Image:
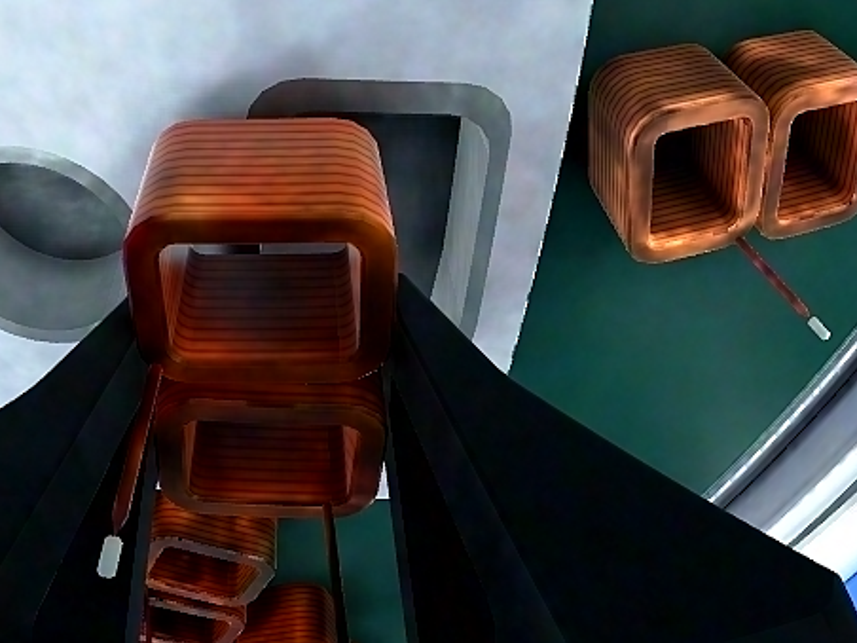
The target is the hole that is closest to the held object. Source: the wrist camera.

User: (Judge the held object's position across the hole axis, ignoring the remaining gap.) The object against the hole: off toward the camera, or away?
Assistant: toward the camera

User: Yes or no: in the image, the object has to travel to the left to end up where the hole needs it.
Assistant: No

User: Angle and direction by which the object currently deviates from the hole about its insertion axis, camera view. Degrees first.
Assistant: 3° counterclockwise

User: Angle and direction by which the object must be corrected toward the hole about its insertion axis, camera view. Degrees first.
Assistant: 3° clockwise
